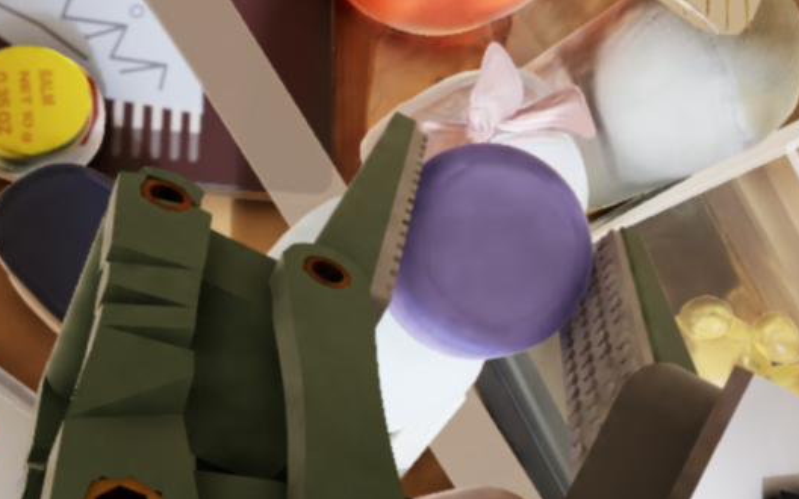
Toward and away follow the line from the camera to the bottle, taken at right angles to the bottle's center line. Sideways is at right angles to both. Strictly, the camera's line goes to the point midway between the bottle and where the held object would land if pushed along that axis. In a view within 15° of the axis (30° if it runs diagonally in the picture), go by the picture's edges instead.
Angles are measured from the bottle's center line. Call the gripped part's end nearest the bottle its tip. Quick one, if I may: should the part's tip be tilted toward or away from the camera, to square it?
Toward

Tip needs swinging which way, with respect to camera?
Toward the camera.

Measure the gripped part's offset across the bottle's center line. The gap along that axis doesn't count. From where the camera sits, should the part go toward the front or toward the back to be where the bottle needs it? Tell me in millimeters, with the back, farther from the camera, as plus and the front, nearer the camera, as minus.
+4.3 mm

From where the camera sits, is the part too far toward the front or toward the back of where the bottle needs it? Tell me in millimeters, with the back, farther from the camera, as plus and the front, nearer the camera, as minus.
-4.3 mm

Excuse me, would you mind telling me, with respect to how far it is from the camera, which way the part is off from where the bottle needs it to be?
Too near the camera
